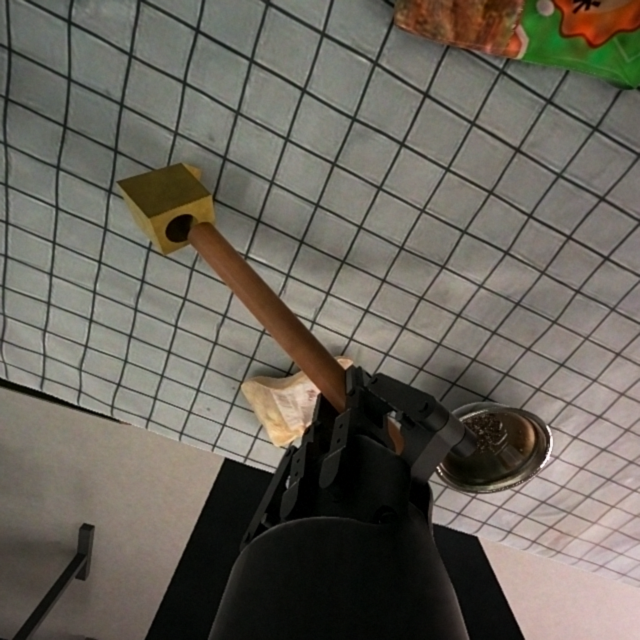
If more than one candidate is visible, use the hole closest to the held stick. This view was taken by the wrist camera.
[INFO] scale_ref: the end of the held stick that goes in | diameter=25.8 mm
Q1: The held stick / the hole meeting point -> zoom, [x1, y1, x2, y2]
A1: [130, 180, 280, 330]
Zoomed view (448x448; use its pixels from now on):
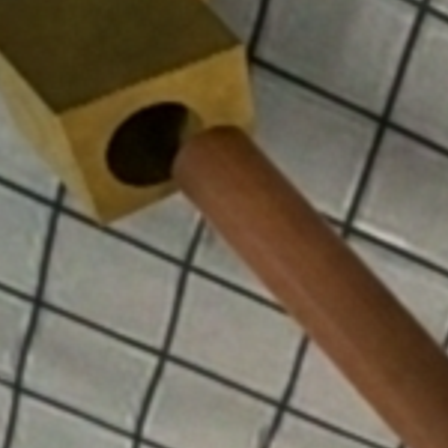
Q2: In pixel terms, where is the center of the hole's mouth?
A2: (157, 145)
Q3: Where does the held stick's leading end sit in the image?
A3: (212, 159)
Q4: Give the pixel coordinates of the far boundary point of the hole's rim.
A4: (182, 172)
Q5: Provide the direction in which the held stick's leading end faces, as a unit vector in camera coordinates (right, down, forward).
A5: [-0.67, -0.72, 0.15]
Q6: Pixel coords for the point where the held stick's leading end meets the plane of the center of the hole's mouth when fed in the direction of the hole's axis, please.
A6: (212, 159)
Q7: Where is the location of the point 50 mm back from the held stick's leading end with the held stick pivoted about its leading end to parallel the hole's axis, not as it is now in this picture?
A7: (320, 277)
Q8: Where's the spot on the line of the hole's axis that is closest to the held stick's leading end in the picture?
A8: (157, 145)
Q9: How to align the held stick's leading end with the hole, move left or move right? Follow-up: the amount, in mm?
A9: Left, 8.7 mm
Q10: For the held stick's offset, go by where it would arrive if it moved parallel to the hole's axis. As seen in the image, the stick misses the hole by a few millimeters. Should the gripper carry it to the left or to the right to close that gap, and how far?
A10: To the left, 8.7 mm
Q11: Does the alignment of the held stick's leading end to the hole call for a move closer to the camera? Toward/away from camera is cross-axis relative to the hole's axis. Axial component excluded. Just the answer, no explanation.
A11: Yes
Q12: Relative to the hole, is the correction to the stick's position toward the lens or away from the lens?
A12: Toward the lens
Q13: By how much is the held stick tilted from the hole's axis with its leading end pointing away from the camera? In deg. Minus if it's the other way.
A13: 0
